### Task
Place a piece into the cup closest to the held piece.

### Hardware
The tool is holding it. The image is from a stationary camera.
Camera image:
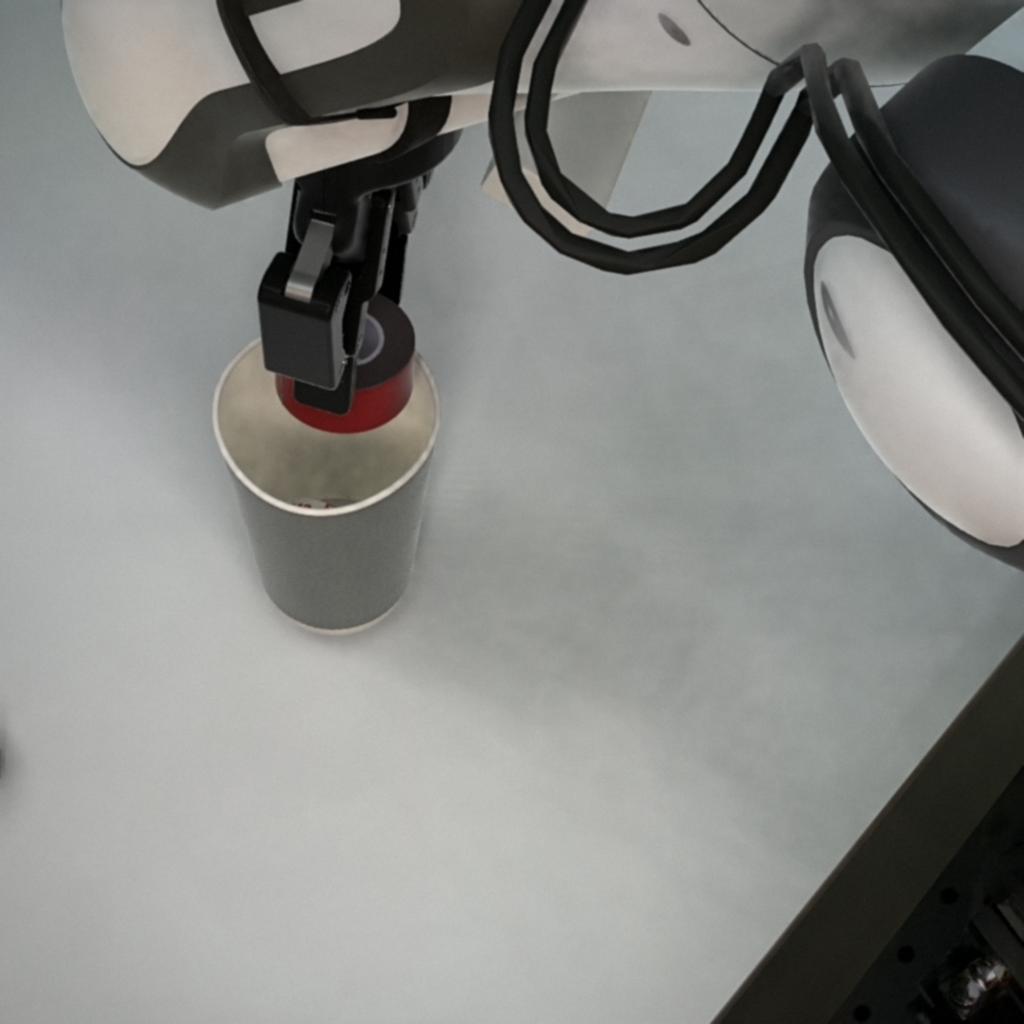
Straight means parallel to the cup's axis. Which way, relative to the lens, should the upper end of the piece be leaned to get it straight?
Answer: Toward the lens
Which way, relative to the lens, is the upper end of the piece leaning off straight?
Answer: Away from the lens
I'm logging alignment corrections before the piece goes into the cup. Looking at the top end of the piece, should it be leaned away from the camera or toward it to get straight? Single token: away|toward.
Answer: toward
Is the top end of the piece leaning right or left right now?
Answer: Right
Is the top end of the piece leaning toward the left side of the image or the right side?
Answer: Right side
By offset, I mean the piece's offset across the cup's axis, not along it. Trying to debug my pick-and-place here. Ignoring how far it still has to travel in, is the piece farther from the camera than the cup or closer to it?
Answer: Farther
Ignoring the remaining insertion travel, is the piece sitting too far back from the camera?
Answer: Yes.
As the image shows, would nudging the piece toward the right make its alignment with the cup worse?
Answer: Yes
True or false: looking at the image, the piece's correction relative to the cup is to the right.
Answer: False
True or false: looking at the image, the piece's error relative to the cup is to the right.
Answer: True
